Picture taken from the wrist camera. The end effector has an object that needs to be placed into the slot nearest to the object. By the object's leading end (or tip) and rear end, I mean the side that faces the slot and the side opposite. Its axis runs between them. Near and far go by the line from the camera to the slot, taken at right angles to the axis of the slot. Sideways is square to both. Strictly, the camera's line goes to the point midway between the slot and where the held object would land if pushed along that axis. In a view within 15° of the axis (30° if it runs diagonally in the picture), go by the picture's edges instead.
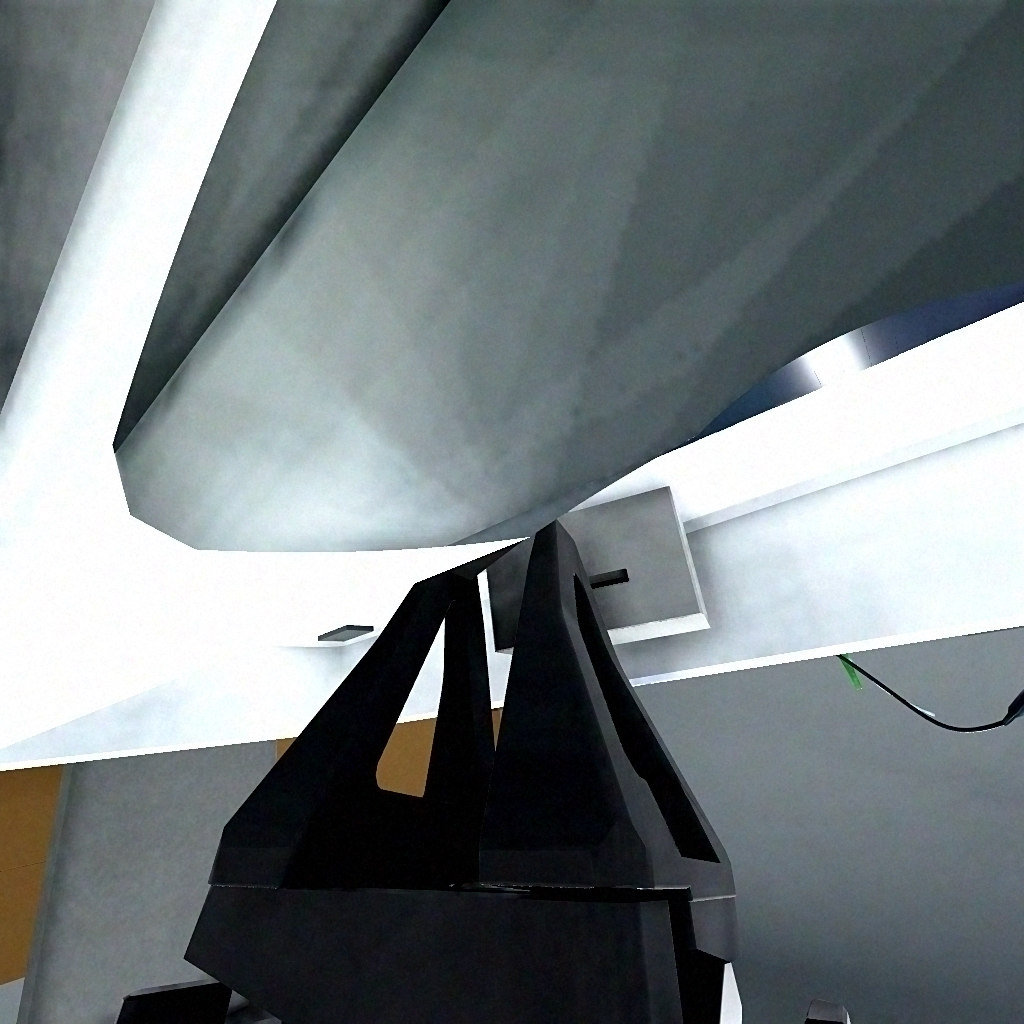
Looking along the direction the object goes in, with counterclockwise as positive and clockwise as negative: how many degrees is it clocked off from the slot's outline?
23°
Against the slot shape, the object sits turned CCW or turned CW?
CCW
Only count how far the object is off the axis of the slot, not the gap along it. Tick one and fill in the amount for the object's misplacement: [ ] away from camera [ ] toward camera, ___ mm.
Away from camera, 17.6 mm
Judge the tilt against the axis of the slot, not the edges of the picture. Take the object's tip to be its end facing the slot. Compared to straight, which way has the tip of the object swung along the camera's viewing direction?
Toward the camera
